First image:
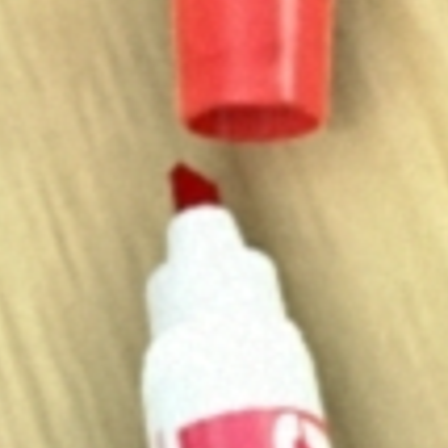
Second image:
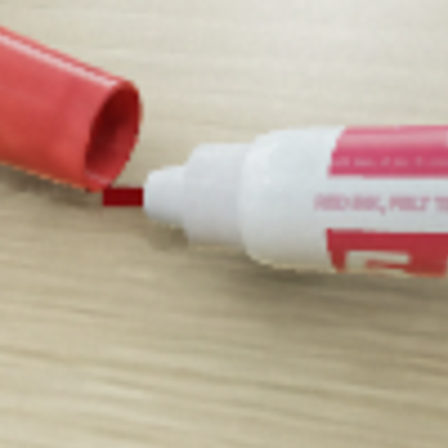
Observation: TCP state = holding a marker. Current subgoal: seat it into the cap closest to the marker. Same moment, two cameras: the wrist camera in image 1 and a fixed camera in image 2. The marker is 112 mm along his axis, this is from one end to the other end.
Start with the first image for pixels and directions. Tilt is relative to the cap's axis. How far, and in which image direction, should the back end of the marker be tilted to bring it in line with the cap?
8.8° to the left
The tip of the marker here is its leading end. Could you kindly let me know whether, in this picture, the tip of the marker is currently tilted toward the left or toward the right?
The tip is tilted toward the left.
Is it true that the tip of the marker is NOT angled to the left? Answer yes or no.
no
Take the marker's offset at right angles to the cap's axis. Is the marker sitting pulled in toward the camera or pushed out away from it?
Pushed out away from the camera, 3.9 mm.
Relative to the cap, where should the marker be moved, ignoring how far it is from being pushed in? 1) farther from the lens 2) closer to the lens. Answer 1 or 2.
2
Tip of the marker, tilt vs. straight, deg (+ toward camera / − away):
-15.6°
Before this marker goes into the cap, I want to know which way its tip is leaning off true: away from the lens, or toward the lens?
Away from the lens
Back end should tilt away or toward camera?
away
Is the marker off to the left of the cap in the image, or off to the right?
It's off to the left.
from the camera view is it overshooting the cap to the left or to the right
to the left
